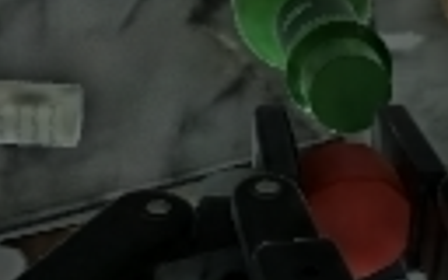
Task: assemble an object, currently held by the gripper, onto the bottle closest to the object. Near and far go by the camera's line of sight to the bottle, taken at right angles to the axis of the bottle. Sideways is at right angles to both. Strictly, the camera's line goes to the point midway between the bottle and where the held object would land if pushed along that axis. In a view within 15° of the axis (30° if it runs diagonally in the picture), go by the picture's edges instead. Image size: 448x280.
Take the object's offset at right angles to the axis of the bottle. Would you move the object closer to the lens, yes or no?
Yes

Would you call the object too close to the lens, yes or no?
No

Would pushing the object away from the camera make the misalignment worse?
Yes

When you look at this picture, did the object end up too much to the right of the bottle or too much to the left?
left

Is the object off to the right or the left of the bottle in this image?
The left

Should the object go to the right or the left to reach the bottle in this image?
The right
